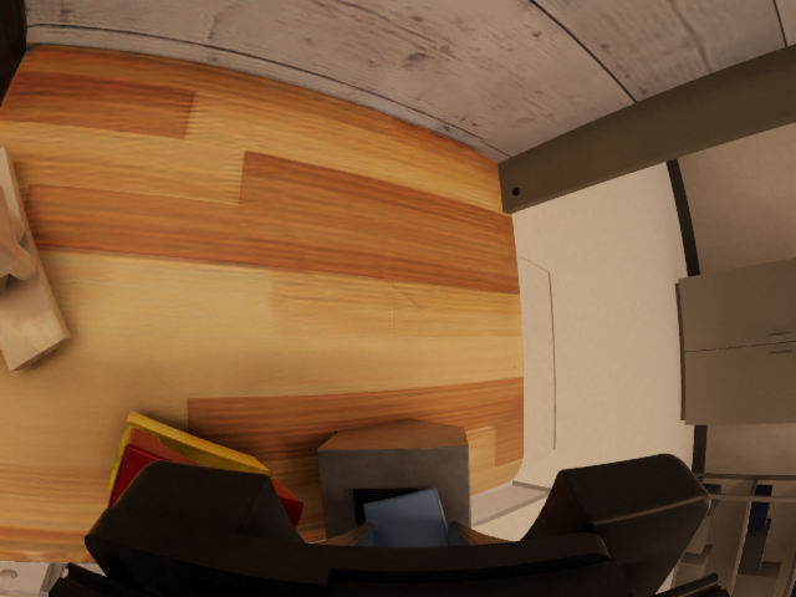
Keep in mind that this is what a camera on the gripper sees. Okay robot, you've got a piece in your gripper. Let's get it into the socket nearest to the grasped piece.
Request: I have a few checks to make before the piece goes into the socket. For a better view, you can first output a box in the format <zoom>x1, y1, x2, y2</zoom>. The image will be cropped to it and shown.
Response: <zoom>340, 367, 570, 597</zoom>
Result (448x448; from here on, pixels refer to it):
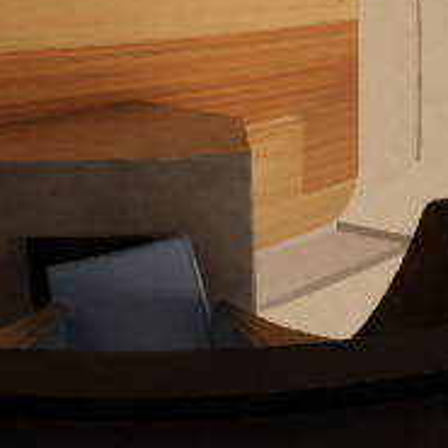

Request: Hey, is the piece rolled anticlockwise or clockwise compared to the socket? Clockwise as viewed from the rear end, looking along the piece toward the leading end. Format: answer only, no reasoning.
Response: Anticlockwise

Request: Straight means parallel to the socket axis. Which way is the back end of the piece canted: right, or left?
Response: It's canted right.

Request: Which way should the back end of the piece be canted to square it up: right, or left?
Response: It should be canted left.

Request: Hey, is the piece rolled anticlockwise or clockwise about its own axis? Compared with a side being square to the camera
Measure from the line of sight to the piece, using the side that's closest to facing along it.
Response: Anticlockwise
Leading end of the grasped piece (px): [135, 309]
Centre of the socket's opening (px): [82, 299]
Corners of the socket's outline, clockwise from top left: [6, 236], [151, 235], [158, 358], [18, 356]
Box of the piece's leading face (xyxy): [46, 232, 221, 377]
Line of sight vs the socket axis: 26 degrees
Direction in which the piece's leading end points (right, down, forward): [0.05, 0.11, 0.99]
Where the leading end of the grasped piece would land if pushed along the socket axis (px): [136, 303]
